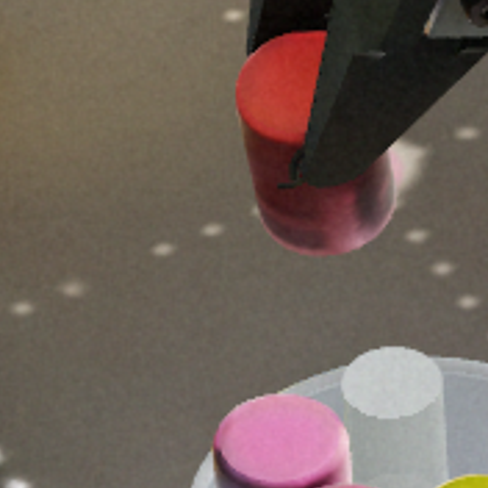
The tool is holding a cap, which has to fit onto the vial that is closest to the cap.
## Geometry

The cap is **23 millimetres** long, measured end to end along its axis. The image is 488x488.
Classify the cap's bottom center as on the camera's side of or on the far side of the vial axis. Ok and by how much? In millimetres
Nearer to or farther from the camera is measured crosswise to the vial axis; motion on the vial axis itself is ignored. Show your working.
Bottom at (327, 200), vial at (391, 382)
Gap along the axis ≈ 33.5 mm
Pushed straight on, it lands at (341, 396)
Its miss has a component of 11.1 px towards the camera
Scale that way ≈ 5.7 px/mm
Offset = 11.1 / 5.7 = 1.9 mm
=> 1.9 mm to the camera's side
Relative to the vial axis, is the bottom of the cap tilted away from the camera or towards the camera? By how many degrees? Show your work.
Bottom at (327, 200)
20 mm back along its center line: (306, 99)
If it were straight, that would be at (319, 77)
The difference has a component of 19.2 px towards the camera
At about 5.7 px/mm, that's 19.2 / 5.7 = 3.4 mm
Its top leans asin(3.4 / 20) = 10° that way, so its bottom points away from the camera
=> 10° away
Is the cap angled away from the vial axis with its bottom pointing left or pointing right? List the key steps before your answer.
Bottom at (327, 200)
20 mm back along its center line: (306, 99)
If it were straight, that would be at (319, 77)
The difference has a component of 14.2 px left
At about 8.45 px/mm, that's 14.2 / 8.45 = 1.7 mm
Its top leans asin(1.7 / 20) = 5° that way, so its bottom points right
=> right
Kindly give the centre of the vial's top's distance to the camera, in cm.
87.3 cm
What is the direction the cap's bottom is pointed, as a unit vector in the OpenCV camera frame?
[0.11, 0.60, 0.79]
